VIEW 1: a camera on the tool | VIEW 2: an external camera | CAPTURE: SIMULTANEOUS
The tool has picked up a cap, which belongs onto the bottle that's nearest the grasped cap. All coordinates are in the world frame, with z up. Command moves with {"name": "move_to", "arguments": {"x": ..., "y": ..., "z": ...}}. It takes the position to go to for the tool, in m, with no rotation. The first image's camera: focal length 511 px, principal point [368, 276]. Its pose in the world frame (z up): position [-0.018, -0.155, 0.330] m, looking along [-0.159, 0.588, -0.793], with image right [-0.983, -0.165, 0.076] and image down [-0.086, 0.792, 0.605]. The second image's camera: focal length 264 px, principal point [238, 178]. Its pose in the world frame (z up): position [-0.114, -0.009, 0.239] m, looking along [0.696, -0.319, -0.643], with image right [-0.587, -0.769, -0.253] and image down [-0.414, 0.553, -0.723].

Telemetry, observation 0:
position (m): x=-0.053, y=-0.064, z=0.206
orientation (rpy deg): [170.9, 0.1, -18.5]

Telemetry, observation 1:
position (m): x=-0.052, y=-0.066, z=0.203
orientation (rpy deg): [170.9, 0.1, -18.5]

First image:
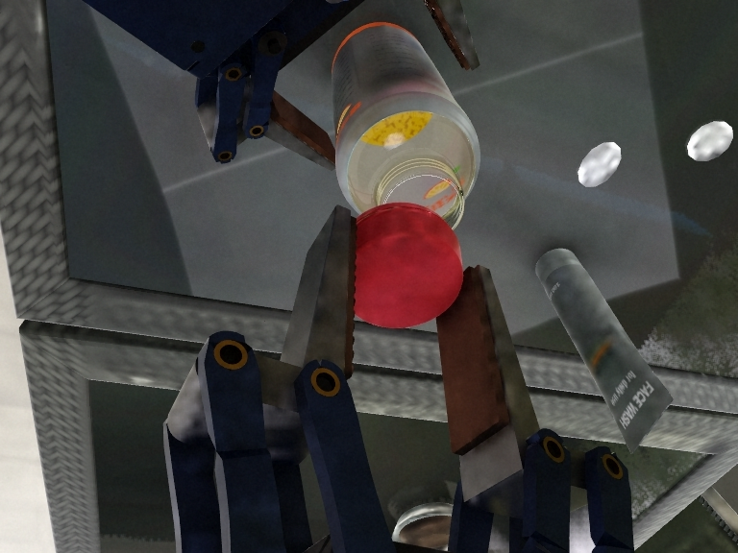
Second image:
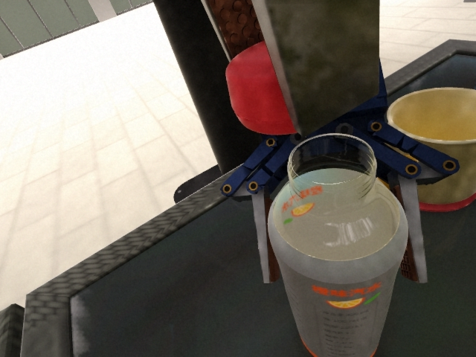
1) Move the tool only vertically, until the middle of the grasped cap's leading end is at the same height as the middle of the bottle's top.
{"name": "move_to", "arguments": {"x": -0.052, "y": -0.066, "z": 0.182}}

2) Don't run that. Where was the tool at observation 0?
x=-0.053, y=-0.064, z=0.206

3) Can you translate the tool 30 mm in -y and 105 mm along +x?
{"name": "move_to", "arguments": {"x": 0.053, "y": -0.096, "z": 0.203}}
